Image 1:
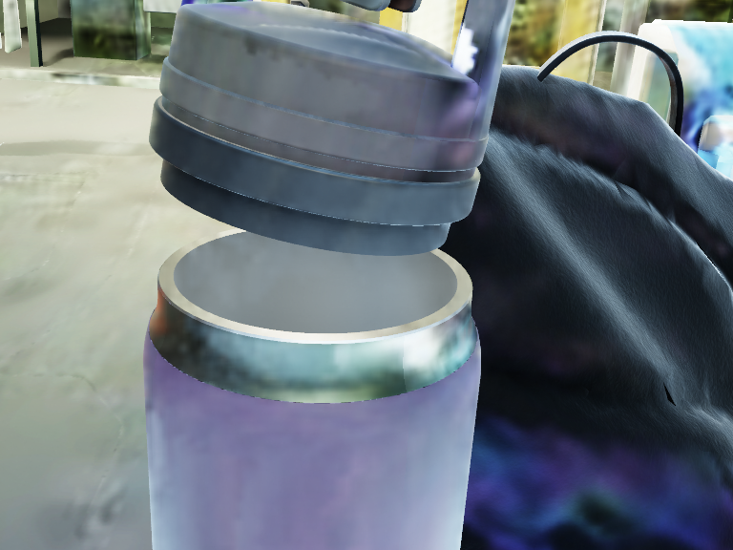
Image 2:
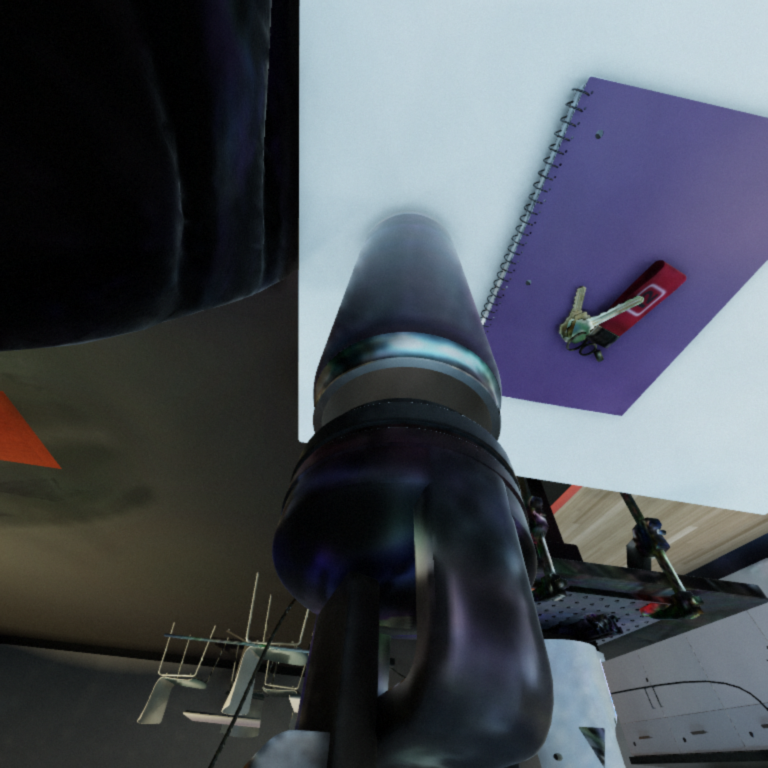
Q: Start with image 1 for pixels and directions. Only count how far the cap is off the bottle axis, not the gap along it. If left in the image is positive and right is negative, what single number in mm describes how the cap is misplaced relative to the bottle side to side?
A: +3.0 mm

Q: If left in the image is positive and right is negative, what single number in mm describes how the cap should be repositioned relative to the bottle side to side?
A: -3.0 mm

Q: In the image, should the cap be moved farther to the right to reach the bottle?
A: Yes

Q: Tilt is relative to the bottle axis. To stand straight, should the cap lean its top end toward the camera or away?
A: toward

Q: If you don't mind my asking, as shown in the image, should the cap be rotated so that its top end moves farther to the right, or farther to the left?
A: Its top end should move 10.2° farther to the left.

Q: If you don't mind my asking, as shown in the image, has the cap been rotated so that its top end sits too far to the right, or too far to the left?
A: Its top end sits 10.2° too far to the right.
